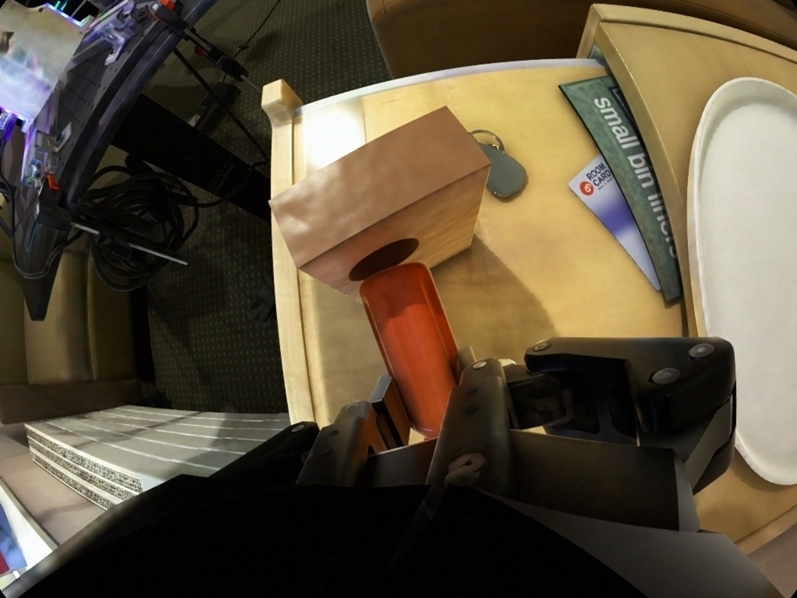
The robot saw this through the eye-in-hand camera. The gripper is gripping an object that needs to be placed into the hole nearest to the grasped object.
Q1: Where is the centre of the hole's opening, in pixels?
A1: x=384, y=260
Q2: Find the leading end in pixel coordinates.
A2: x=390, y=272
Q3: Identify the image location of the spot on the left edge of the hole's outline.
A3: x=349, y=279
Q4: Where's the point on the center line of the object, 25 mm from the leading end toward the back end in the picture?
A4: x=411, y=329
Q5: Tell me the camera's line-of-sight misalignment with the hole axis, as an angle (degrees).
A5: 73
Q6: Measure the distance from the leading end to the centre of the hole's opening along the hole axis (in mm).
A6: 4.7
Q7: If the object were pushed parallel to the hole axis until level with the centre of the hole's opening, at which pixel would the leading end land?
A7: x=385, y=262
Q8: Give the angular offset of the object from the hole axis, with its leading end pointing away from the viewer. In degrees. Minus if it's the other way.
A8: -6
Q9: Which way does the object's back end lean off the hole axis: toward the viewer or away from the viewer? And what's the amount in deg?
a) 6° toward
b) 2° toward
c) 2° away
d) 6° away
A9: d
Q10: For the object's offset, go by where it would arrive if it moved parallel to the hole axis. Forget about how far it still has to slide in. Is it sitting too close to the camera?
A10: No
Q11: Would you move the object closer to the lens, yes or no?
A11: Yes
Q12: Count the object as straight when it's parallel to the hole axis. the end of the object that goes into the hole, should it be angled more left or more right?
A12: left
